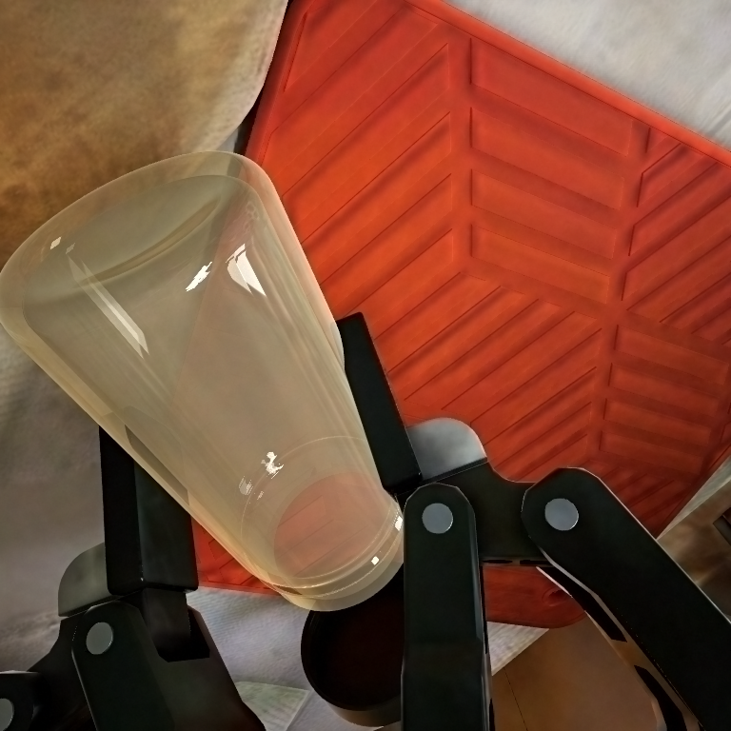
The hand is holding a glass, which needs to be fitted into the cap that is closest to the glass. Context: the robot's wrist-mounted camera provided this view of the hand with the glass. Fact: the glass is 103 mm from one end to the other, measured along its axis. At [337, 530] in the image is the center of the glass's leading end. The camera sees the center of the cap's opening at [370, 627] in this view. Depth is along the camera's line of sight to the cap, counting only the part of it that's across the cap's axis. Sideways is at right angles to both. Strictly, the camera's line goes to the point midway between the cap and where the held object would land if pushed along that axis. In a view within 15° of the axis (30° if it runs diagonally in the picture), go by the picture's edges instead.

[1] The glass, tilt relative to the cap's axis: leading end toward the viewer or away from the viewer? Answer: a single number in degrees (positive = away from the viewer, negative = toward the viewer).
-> 9

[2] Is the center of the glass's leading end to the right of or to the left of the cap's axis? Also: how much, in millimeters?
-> 6.2 mm right

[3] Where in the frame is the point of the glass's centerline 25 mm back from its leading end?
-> [304, 483]

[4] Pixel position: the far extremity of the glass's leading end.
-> [304, 480]

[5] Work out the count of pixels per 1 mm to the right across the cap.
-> 3.2

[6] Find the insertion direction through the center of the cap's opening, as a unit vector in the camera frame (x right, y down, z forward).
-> [0.33, 0.78, 0.53]

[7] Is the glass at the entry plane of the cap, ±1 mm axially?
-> No

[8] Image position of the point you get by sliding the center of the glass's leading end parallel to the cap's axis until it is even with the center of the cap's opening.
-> [386, 616]

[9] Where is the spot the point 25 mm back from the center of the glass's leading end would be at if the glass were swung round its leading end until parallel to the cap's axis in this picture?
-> [302, 471]
